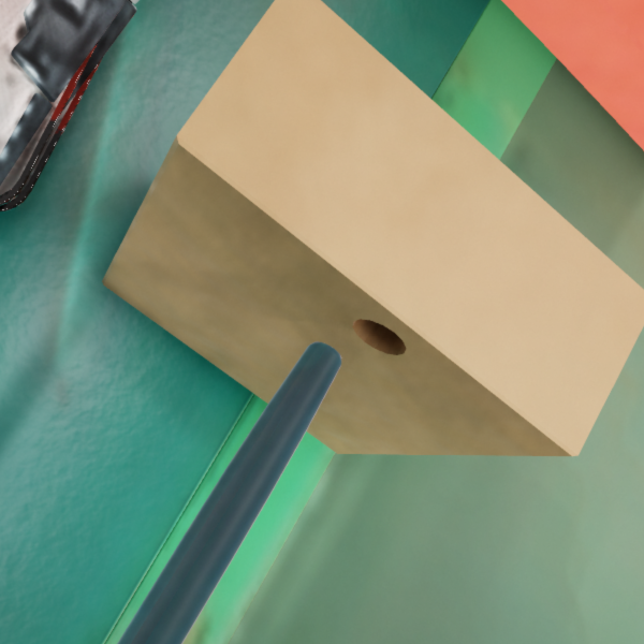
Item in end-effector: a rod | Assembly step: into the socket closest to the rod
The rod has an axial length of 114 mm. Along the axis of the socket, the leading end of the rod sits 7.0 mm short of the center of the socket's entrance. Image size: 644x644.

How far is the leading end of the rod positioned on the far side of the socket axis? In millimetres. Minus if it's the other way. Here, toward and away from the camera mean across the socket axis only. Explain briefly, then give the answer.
Leading end at (328, 349), socket at (378, 337)
Gap along the axis ≈ 7.0 mm
Pushed straight in, it lands at (354, 307)
Its miss has a component of 13.4 px nearer to the camera
Scale that way ≈ 3.0 px/mm
Offset = 13.4 / 3.0 = 4.5 mm
Answer: -4.5

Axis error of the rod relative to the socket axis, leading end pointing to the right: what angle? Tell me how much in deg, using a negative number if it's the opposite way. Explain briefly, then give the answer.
Leading end at (328, 349)
30 mm back along its center line: (213, 539)
If it were straight, that would be at (212, 538)
The difference has a component of 1.6 px to the right
At about 7.88 px/mm, that's 1.6 / 7.88 = 0.2 mm
Its rear end leans asin(0.2 / 30) = 0° that way
Answer: 0
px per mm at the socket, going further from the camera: 2.9
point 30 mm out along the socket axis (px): (271, 515)
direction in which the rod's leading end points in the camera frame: [0.52, -0.83, 0.20]
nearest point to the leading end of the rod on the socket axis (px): (354, 377)
